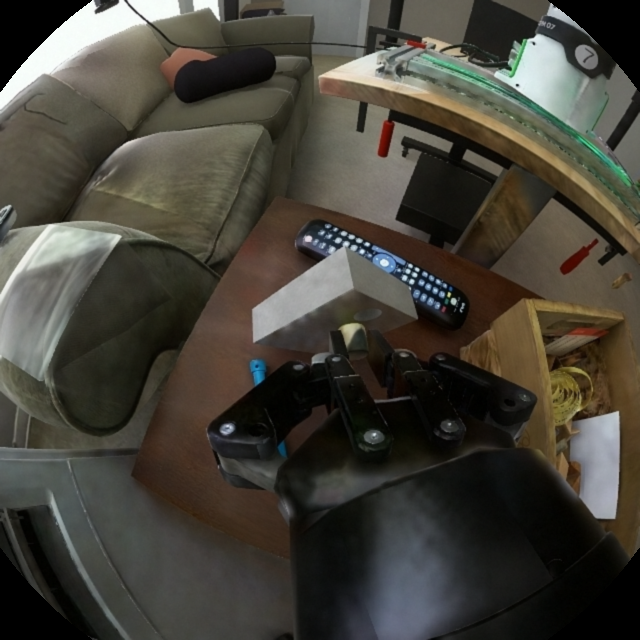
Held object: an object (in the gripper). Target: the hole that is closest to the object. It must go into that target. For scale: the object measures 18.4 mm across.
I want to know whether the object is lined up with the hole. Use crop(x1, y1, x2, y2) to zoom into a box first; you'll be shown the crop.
crop(280, 260, 400, 380)
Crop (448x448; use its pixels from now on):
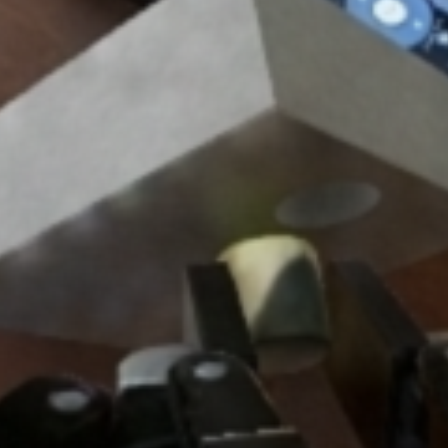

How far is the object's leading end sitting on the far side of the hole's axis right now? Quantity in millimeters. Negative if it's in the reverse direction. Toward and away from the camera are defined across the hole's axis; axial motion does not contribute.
2.2

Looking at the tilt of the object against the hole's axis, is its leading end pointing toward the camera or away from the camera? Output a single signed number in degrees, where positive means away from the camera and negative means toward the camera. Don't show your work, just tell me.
6

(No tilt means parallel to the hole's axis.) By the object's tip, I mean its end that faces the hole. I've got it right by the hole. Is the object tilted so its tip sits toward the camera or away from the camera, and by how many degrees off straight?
Tip away from the camera, 6°
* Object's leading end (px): [265, 256]
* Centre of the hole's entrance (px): [327, 205]
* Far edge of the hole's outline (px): [329, 224]
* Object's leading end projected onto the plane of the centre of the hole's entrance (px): [259, 223]
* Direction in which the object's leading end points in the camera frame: [-0.08, -0.87, 0.48]
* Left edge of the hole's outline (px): [274, 215]
